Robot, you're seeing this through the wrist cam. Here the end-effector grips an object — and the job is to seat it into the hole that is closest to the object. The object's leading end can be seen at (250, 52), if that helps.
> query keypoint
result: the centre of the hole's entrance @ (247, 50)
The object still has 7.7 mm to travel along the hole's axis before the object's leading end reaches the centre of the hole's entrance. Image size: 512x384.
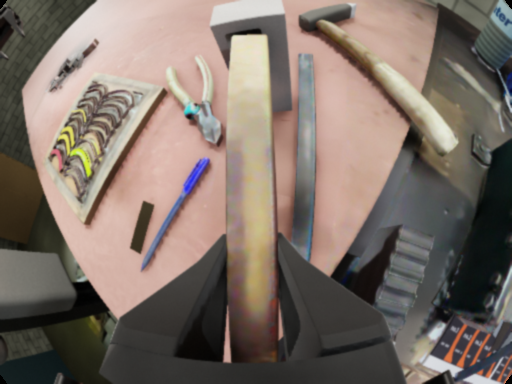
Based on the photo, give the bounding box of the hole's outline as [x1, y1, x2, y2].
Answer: [224, 28, 268, 70]
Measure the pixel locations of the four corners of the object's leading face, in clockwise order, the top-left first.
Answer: (231, 34), (267, 33), (265, 68), (235, 69)
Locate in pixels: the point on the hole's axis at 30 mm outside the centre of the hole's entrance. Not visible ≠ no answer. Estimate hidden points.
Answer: (248, 75)
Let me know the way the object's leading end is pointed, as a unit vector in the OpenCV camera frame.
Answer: [-0.02, -0.99, 0.17]
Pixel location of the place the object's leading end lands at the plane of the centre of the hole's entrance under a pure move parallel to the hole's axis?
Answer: (250, 46)
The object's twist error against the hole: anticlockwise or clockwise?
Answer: The twist error is clockwise.
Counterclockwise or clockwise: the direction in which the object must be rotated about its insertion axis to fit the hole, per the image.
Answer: counterclockwise
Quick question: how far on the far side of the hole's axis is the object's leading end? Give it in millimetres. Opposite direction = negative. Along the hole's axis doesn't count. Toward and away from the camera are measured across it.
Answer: -4.0
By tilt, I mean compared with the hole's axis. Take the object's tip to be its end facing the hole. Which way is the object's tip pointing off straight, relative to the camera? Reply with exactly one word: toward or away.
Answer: toward
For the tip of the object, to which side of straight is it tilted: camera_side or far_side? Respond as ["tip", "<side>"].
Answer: ["tip", "camera_side"]
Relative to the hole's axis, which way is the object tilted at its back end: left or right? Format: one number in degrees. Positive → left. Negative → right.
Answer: 0
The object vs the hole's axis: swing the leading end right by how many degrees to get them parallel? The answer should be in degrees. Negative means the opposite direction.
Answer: 0
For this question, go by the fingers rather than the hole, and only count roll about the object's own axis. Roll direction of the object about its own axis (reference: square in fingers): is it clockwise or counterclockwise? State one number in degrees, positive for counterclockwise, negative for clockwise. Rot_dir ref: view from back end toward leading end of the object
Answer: 0
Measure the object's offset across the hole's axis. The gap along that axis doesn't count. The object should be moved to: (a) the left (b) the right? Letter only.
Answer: a
